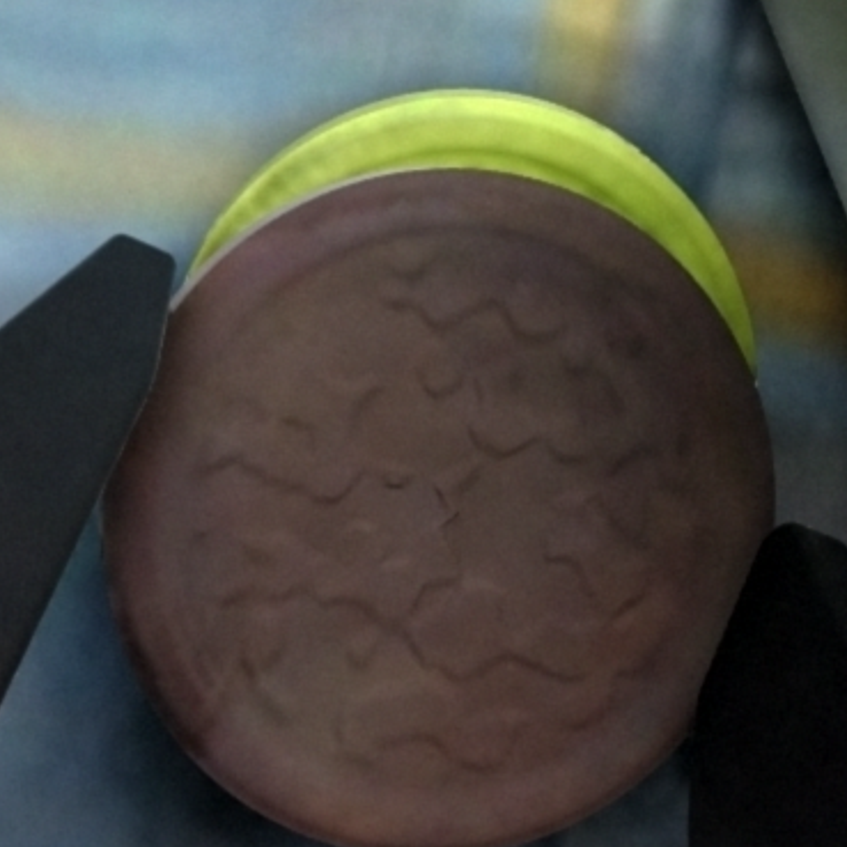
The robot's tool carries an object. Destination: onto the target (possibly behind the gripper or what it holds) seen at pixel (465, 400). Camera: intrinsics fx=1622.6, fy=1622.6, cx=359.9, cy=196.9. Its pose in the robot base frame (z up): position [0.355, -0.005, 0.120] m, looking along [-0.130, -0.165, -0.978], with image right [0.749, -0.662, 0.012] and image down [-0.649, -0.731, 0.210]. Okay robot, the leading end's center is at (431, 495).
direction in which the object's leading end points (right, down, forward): [-0.19, -0.03, 0.98]
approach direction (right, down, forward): [-0.01, -0.21, 0.98]
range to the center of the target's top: 12.2 cm
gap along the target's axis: 0.0107 m
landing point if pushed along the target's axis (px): (423, 439)
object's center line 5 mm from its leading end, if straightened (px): (435, 525)
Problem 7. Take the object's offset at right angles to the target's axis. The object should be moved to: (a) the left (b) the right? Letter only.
b
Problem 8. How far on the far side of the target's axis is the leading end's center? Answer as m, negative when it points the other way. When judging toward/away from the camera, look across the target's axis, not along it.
0.0024
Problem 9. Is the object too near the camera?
No
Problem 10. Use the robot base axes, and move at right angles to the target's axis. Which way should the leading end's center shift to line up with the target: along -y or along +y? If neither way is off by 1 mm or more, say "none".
none
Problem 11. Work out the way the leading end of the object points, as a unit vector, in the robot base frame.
[-0.25, -0.01, -0.97]
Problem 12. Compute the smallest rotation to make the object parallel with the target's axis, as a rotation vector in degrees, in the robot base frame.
[1, -15, 0]
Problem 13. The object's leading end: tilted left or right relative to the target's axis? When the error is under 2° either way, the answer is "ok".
left
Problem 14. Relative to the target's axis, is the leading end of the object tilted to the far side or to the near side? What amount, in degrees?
8° to the far side
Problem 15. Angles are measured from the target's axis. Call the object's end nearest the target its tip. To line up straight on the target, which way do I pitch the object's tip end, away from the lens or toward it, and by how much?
Toward the lens, 8°
